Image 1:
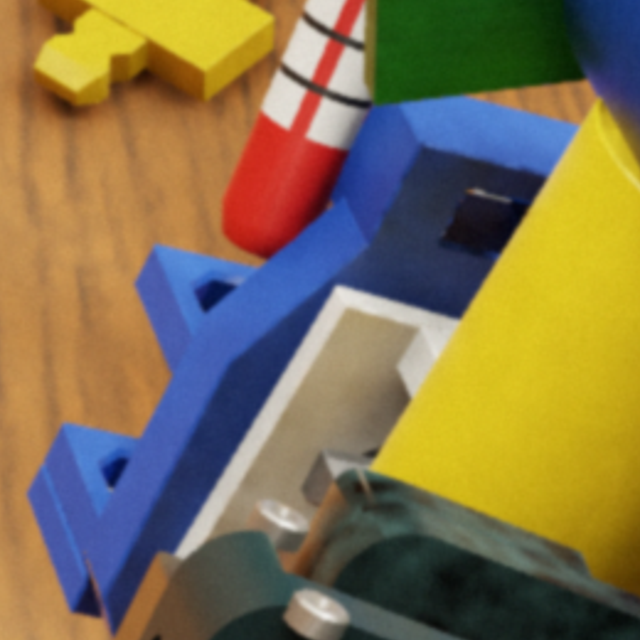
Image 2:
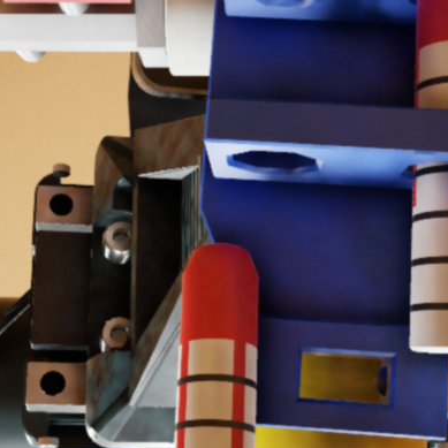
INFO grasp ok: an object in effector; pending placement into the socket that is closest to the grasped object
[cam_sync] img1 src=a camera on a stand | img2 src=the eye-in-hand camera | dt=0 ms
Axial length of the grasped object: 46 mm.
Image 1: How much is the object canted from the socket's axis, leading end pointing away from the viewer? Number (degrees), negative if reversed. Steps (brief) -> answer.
If it were straight, the object would be seen about 64° from end-on
It's seen about 76° from end-on
Its tail end leans 76 - 64 = 12° away from the viewer, so its leading end points toward the viewer
Answer: -12
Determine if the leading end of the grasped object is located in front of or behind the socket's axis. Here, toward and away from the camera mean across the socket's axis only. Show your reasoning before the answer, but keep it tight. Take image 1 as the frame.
Image 1: leading end at (255, 247), socket at (247, 309)
Image 2: leading end at (221, 252), socket at (274, 162)
Let g be the gap along the axis, d the offset away from image 1's camera, and s the offset to the right in image 1
s ≈ -2.1 mm
In image 1 it looks 5.2 mm out along the axis: 0.89 g + 0.45 d = 5.2
In image 2 it looks 10.9 mm out along the axis: 0.97 g - 0.2 d + 0.12 s = 10.9
Solving: g = 9.9 mm, d = -7.9 mm
Answer: In front
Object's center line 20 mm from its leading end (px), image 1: (343, 45)
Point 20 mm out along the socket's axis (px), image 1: (343, 135)
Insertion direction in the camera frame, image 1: [-0.43, 0.80, 0.42]
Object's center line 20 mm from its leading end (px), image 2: (215, 418)
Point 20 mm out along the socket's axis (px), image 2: (265, 337)
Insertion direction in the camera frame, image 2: [0.06, -0.99, 0.11]
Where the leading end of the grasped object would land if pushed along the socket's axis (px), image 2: (226, 171)
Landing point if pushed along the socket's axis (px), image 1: (208, 333)
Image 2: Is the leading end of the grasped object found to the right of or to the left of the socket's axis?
Left
